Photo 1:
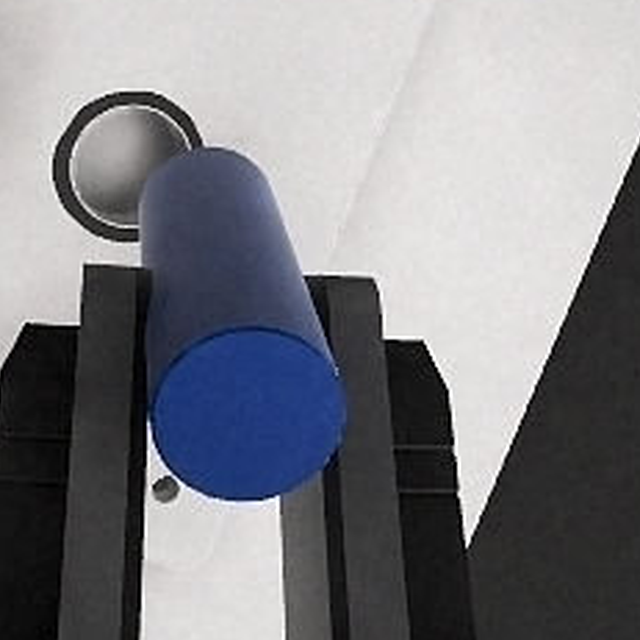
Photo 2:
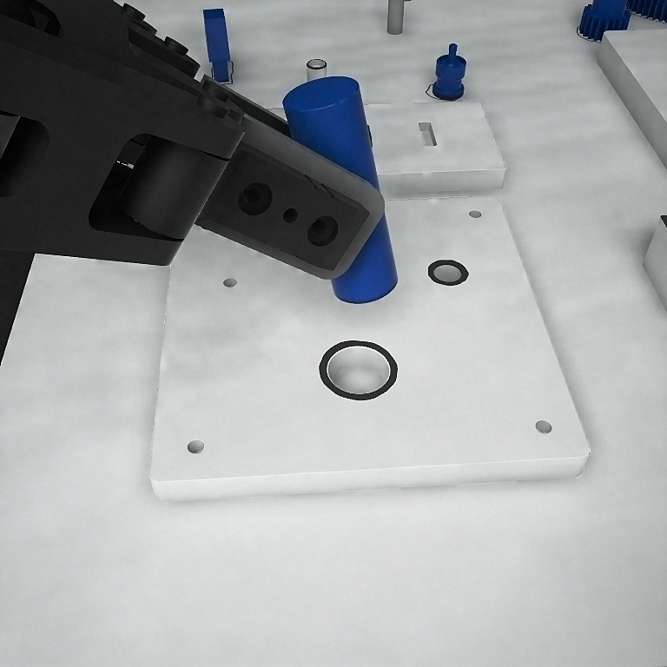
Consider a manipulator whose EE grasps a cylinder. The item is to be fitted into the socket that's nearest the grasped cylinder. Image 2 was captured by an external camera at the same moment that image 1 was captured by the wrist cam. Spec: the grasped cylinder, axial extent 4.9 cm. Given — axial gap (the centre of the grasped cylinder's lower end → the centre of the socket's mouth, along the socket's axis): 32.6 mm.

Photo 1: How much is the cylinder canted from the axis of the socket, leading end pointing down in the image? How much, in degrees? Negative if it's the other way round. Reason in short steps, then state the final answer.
Leading end at (207, 211)
30 mm back along its center line: (228, 319)
If it were straight, that would be at (291, 273)
The difference has a component of 43.7 px down in the image
At about 10.25 px/mm, that's 43.7 / 10.25 = 4.3 mm
Its tail end leans asin(4.3 / 30) = 8° that way, so its leading end points up in the image
Answer: -8
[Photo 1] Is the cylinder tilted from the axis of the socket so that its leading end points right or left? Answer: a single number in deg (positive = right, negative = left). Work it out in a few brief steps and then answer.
Leading end at (207, 211)
30 mm back along its center line: (228, 319)
If it were straight, that would be at (291, 273)
The difference has a component of 59.6 px left
At about 10.1 px/mm, that's 59.6 / 10.1 = 5.9 mm
Its tail end leans asin(5.9 / 30) = 11° that way, so its leading end points right
Answer: 11
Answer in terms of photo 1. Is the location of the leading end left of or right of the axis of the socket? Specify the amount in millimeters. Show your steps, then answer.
Leading end at (207, 211), socket at (132, 167)
Gap along the axis ≈ 32.6 mm
Pushed straight in, it lands at (145, 165)
Its miss has a component of 13.0 px right
Scale that way ≈ 6.99 px/mm
Offset = 13.0 / 6.99 = 1.9 mm
Answer: Right, 1.9 mm
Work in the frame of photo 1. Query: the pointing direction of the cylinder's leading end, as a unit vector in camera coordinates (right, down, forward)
[-0.07, -0.33, 0.94]
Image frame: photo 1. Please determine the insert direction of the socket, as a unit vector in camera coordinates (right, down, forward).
[-0.27, -0.19, 0.94]
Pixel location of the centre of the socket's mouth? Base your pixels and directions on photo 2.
(358, 369)
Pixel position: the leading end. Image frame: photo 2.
(365, 284)
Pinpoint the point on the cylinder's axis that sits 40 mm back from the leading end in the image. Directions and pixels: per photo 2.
(329, 133)
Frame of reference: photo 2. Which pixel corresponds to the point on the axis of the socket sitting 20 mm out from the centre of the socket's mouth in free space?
(360, 317)
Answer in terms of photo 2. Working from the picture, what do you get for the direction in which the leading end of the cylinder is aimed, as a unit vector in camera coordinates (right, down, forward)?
[0.21, 0.76, 0.62]
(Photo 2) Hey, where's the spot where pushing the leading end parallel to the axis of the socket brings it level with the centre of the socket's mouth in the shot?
(362, 373)
